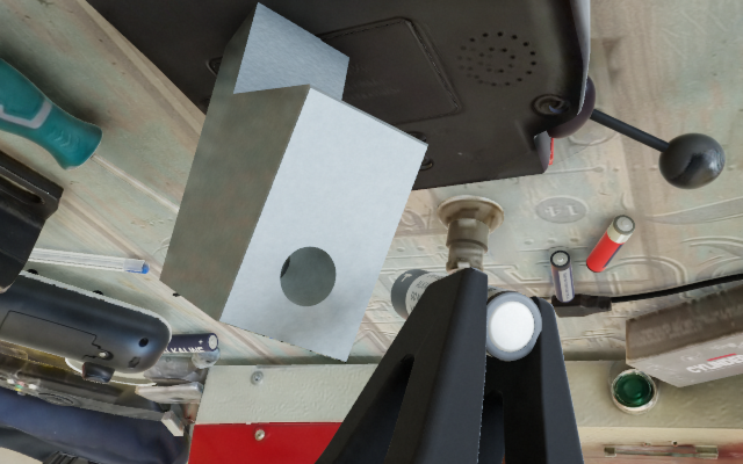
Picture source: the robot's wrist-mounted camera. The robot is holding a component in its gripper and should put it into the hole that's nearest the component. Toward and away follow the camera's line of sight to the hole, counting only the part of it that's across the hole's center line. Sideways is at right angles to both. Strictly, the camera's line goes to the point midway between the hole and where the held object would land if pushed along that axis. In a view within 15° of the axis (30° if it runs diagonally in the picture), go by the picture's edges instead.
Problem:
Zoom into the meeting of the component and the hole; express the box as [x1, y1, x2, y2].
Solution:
[210, 130, 470, 390]
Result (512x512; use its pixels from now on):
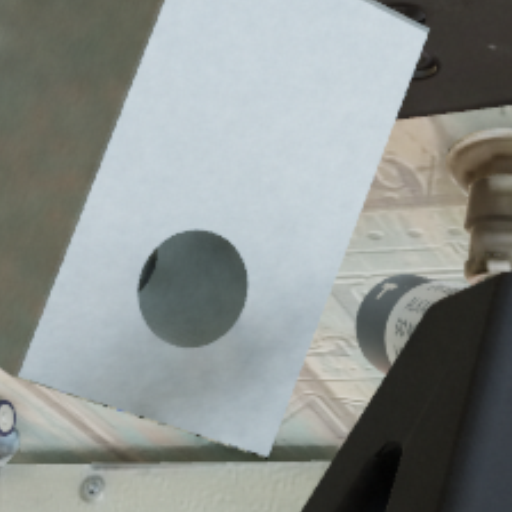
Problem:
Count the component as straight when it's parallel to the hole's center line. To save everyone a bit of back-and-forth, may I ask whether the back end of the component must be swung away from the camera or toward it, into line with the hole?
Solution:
Away
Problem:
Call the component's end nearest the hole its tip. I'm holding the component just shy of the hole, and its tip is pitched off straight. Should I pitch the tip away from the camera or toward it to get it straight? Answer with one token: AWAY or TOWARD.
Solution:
TOWARD
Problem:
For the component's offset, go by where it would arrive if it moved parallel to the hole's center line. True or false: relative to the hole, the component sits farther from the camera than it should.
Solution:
True
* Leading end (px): (398, 323)
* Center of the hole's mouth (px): (193, 289)
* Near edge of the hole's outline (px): (142, 269)
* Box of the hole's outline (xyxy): [137, 229, 248, 347]
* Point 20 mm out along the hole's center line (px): (278, 323)
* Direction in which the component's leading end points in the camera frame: [-0.28, -0.03, 0.96]
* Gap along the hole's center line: 16.2 mm
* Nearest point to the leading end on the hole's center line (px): (260, 316)
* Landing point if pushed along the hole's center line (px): (322, 296)
